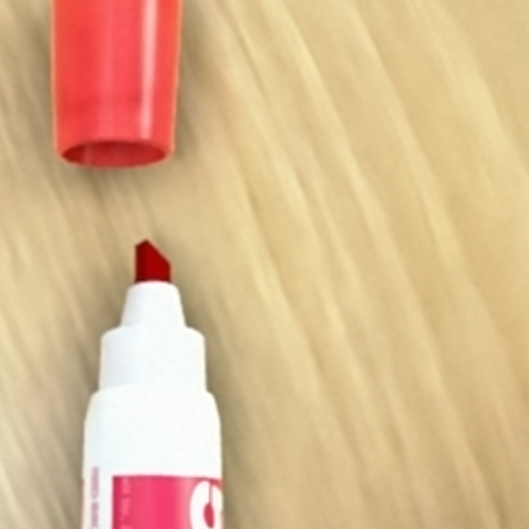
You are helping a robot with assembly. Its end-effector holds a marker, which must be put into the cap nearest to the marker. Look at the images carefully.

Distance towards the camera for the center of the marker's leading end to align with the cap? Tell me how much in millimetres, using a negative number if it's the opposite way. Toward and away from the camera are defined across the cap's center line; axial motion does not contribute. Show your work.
Leading end at x=148, y=244, cap at x=113, y=154
Gap along the axis ≈ 11.0 mm
Pushed straight in, it lands at x=148, y=163
Its miss has a component of 8.5 px farther from the camera
Scale that way ≈ 1.93 px/mm
Offset = 8.5 / 1.93 = 4.4 mm
Final answer: +4.4

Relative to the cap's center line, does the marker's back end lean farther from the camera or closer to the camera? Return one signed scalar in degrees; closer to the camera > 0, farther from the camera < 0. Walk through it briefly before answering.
If it were straight, the marker would be seen about 82° from end-on
It's seen about 66° from end-on
Its back end leans 82 - 66 = 16° closer to the camera, so its leading end points farther from the camera
Final answer: +16

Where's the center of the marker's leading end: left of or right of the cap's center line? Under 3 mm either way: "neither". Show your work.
Leading end at x=148, y=244, cap at x=113, y=154
Gap along the axis ≈ 11.0 mm
Pushed straight in, it lands at x=148, y=163
Its miss has a component of 34.9 px right
Scale that way ≈ 7.64 px/mm
Offset = 34.9 / 7.64 = 4.6 mm
Final answer: Right

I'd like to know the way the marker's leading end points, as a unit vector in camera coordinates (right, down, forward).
[0.00, -0.95, 0.32]

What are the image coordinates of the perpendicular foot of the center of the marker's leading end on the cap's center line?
x=112, y=239
